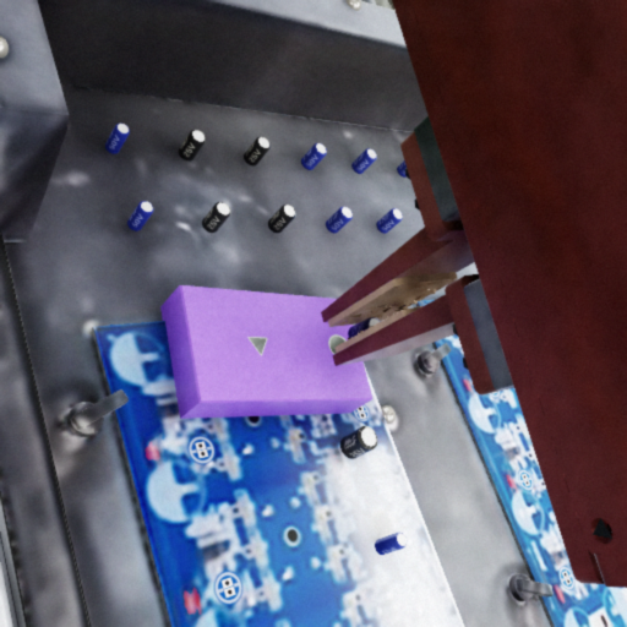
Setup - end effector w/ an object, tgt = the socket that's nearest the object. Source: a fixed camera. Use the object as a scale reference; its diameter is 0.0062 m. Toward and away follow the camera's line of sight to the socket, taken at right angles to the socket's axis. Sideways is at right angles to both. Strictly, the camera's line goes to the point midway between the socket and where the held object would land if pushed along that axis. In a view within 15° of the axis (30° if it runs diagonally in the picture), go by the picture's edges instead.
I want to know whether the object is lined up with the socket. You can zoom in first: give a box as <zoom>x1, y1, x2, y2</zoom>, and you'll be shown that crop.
<zoom>280, 270, 410, 400</zoom>
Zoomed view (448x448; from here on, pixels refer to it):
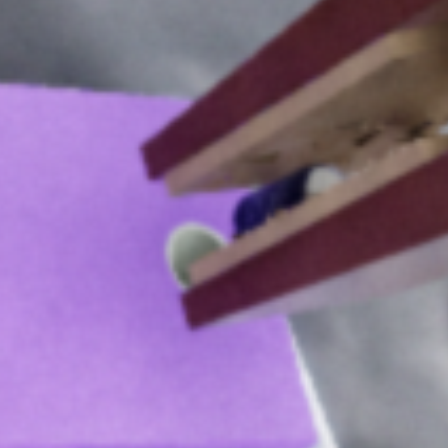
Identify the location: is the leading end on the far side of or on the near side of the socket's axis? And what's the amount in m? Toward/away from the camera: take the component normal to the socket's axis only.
Near side, 0.0001 m
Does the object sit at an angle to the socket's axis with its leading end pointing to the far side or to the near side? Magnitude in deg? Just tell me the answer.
Far side, 6°
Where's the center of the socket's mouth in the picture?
[203, 263]
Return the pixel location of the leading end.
[257, 226]
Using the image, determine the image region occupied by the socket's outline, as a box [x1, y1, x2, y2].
[171, 228, 235, 299]
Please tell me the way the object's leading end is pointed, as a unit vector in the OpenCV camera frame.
[-0.53, 0.31, 0.79]
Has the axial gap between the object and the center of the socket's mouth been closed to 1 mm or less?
No
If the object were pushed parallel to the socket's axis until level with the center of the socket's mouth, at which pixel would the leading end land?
[203, 265]
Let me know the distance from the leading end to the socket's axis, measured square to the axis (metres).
0.0001 m
